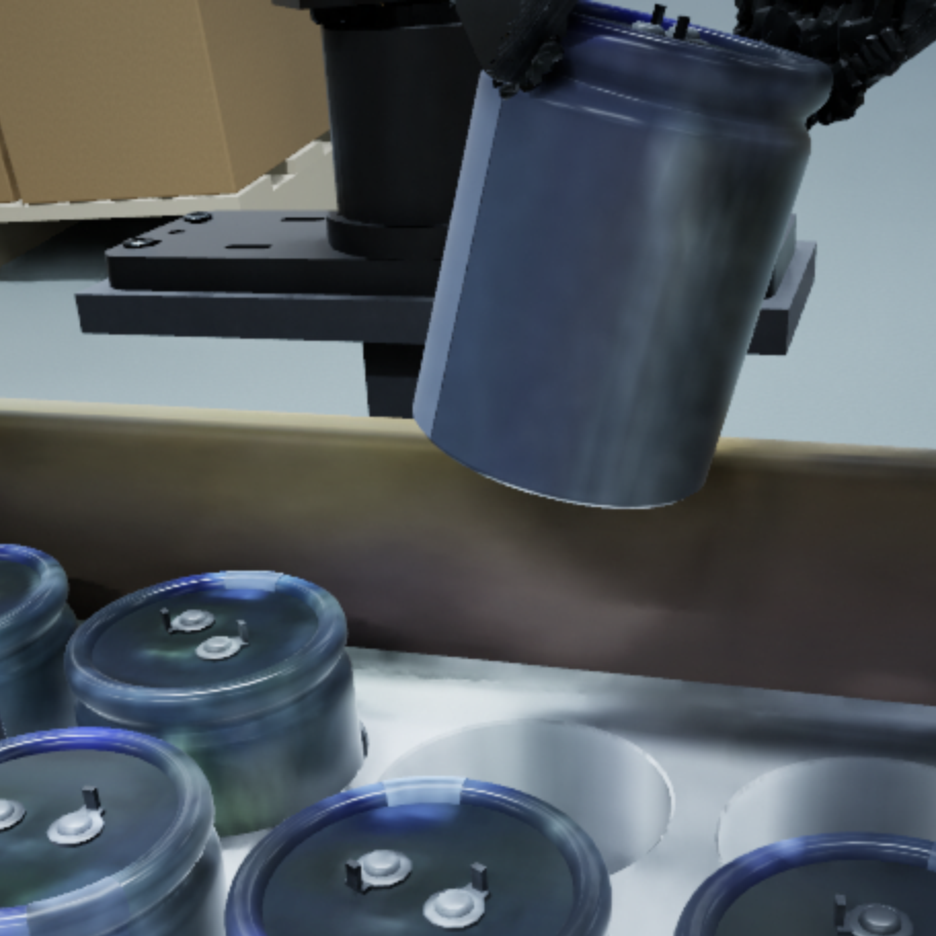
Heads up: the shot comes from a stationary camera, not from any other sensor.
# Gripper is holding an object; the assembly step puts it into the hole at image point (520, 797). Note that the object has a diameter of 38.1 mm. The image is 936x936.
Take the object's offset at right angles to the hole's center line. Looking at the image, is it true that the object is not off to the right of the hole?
No
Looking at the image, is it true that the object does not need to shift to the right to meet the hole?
Yes
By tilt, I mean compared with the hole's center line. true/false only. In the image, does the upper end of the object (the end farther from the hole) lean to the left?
false
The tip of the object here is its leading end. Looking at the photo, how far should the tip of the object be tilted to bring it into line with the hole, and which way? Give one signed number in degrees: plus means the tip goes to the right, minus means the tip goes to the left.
15°
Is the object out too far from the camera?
Yes
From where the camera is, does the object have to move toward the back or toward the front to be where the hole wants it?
front
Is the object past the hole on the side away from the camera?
Yes
